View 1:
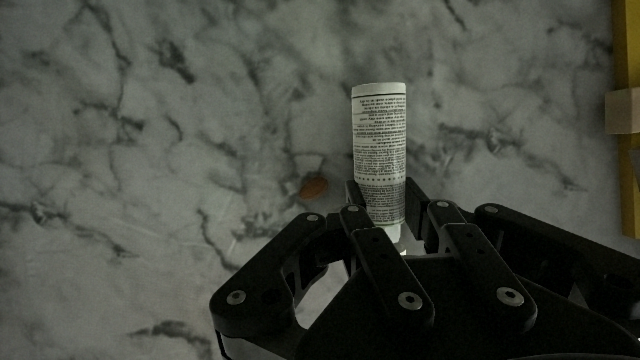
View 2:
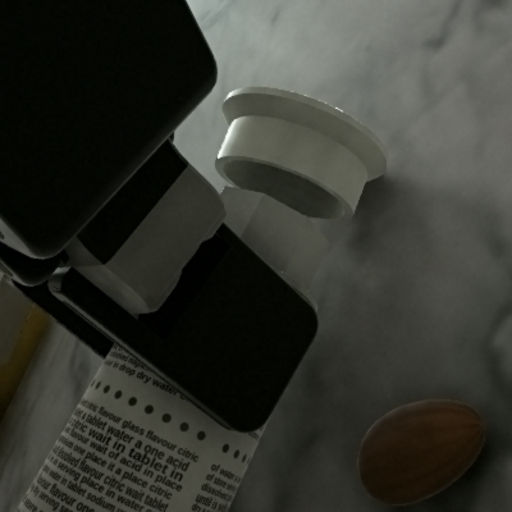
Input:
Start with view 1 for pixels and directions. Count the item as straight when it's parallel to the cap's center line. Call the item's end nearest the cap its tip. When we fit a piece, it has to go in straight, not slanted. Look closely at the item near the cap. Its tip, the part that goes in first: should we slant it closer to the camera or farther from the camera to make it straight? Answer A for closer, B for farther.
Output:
A

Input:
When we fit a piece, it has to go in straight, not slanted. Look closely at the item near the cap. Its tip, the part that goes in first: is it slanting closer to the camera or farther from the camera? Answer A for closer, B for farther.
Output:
B

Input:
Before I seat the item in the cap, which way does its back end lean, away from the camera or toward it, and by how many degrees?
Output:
Toward the camera, by 7.5 degrees.
